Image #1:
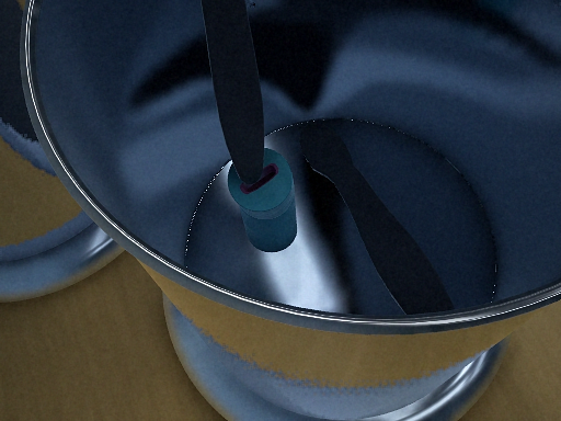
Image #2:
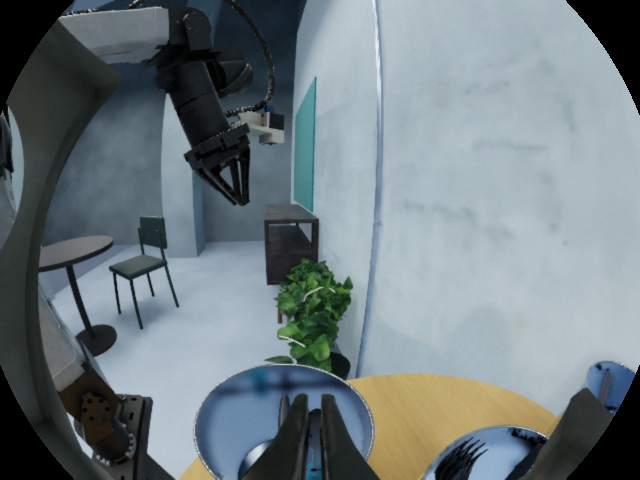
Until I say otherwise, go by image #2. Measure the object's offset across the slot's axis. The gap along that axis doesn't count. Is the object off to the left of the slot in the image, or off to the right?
It's off to the right.
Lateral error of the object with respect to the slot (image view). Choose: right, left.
Right
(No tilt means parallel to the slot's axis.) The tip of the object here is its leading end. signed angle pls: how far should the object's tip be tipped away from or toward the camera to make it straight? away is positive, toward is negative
-28°
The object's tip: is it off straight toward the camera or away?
Away, by 28°.
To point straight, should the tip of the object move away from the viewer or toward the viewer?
toward
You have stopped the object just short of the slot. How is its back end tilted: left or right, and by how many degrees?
Left, 2°
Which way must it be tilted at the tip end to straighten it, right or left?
left
